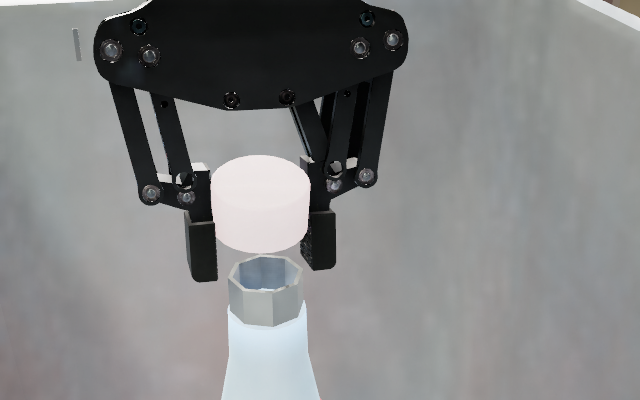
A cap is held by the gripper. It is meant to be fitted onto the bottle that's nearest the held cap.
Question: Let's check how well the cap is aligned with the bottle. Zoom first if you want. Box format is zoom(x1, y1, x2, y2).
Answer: zoom(190, 130, 380, 320)
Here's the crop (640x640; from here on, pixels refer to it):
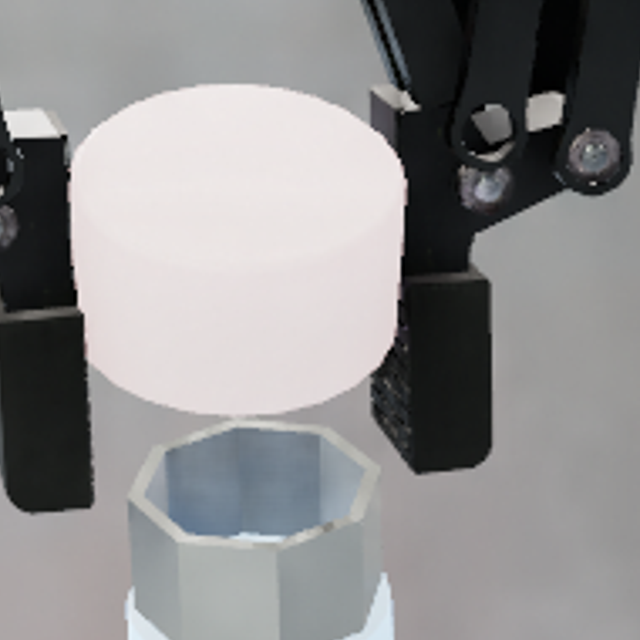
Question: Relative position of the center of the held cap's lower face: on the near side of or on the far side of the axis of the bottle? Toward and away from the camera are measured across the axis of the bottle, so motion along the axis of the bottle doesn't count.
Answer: Near side
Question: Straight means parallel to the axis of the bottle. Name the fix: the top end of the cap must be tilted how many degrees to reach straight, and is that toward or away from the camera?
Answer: 9 degrees away from the camera
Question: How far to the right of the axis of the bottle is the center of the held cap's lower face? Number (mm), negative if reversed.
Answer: -1
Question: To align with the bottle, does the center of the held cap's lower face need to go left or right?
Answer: Right
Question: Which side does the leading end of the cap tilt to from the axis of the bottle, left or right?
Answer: Left
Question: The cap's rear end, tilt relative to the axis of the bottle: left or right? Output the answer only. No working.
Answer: Right
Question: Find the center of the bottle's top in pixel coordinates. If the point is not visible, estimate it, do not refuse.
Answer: (255, 482)
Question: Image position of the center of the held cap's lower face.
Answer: (234, 313)
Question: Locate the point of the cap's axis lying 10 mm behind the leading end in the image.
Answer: (236, 224)
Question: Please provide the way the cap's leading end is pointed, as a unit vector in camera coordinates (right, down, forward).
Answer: [-0.06, 0.82, 0.58]
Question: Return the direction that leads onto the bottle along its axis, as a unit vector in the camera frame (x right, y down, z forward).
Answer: [0.00, 0.89, 0.45]
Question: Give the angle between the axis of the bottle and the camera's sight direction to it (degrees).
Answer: 58
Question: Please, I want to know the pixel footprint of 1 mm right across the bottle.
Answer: 10.4
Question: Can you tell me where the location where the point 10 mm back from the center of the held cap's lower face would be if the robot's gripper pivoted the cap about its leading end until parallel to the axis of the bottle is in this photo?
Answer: (231, 216)
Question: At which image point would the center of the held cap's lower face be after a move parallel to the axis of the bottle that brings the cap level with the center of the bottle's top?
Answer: (242, 505)
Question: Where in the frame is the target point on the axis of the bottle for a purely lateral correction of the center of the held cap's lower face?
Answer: (248, 291)
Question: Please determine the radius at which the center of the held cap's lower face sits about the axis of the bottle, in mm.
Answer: 4
